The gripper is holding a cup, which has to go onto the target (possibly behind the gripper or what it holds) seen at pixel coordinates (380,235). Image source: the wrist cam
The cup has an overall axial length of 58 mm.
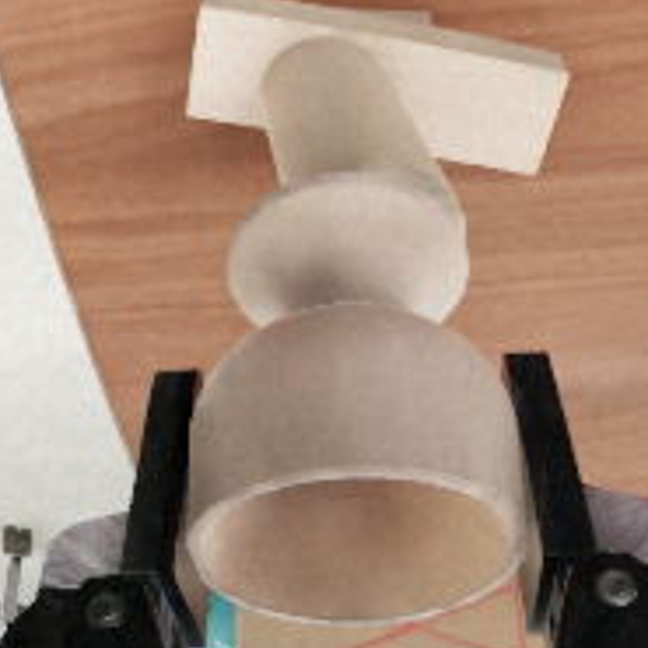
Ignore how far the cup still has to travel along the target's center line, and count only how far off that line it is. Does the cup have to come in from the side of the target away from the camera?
No

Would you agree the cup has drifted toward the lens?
Yes

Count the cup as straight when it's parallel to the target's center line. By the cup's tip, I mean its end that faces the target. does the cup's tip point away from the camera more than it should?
no

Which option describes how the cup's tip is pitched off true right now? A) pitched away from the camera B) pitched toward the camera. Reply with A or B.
B

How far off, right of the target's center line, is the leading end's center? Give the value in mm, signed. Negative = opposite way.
-6.2

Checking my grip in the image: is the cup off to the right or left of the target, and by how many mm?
Left, 6.2 mm

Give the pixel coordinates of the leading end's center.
[347, 260]

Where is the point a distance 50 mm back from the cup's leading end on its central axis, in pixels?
[355, 512]

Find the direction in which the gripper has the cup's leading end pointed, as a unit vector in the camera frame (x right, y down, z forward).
[-0.03, -0.71, 0.70]

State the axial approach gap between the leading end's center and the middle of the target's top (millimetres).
9.7 mm

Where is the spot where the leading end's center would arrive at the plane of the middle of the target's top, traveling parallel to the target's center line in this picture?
[346, 229]
